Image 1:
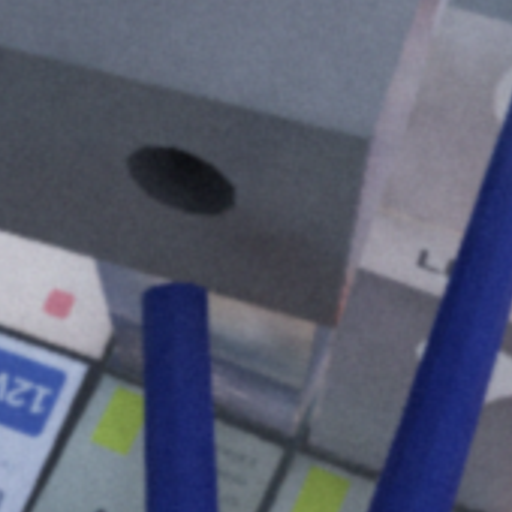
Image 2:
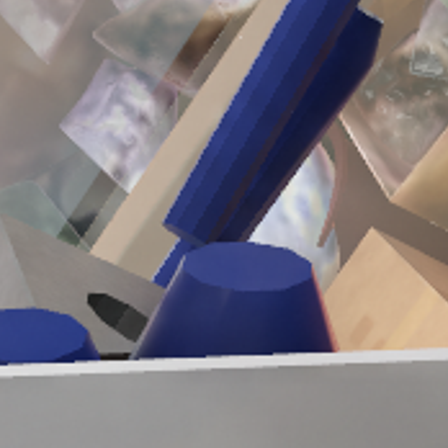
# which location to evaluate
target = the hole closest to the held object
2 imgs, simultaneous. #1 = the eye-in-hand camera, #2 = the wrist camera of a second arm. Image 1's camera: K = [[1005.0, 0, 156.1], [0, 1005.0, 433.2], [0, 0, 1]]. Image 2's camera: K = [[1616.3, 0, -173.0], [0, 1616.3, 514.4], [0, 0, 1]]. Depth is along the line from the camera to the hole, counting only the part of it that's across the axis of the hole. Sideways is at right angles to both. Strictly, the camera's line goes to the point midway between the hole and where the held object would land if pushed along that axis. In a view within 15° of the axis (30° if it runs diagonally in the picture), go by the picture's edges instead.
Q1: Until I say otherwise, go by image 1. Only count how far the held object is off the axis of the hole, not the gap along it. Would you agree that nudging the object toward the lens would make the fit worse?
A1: No
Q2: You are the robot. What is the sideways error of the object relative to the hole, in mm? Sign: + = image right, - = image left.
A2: +4.4 mm
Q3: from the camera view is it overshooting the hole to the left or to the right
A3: to the right
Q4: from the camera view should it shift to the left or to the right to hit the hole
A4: to the left
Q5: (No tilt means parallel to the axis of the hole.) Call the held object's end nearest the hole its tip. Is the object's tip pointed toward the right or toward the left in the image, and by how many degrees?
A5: Toward the left, 22°
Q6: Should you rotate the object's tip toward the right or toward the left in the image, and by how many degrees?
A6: Toward the right, 22°
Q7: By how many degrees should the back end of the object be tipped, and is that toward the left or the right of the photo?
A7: 22°, toward the left.
